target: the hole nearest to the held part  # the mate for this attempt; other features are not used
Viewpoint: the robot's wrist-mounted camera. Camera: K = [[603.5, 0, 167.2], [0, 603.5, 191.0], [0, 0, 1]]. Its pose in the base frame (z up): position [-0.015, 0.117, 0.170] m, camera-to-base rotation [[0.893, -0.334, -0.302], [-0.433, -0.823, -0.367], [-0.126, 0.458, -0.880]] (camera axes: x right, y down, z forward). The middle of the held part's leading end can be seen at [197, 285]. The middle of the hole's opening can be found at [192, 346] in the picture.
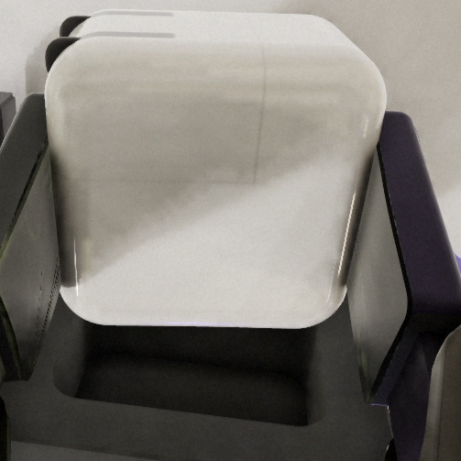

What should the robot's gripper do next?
Roll the held part 8° clockwise, as seen from its rear end. Then guide it straight in.
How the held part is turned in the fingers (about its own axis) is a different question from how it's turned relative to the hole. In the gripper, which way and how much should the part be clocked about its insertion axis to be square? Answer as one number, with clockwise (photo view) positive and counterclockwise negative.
6°
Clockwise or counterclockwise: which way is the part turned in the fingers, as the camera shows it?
counterclockwise
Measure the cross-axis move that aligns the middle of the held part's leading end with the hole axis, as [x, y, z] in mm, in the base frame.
[-0.1, 0.1, 0.2]
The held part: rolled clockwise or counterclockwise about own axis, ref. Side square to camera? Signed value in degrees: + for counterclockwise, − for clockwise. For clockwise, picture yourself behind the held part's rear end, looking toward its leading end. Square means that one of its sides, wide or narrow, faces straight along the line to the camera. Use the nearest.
5
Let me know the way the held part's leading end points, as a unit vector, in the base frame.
[-0.46, -0.89, -0.01]
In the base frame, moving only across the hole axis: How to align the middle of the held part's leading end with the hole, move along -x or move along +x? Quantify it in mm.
-x, 0.1 mm
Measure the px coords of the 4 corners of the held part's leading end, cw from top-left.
[93, 243], [293, 248], [323, 336], [77, 332]
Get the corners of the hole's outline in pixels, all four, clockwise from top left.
[88, 283], [316, 307], [332, 430], [41, 393]
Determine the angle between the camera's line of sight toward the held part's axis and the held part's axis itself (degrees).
53°
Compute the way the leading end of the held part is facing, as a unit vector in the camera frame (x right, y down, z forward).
[-0.03, 0.88, 0.48]
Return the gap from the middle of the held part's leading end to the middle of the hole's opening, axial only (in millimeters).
13.8 mm
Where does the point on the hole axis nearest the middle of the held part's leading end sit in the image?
[196, 286]
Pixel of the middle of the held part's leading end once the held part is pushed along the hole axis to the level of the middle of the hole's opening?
[193, 345]
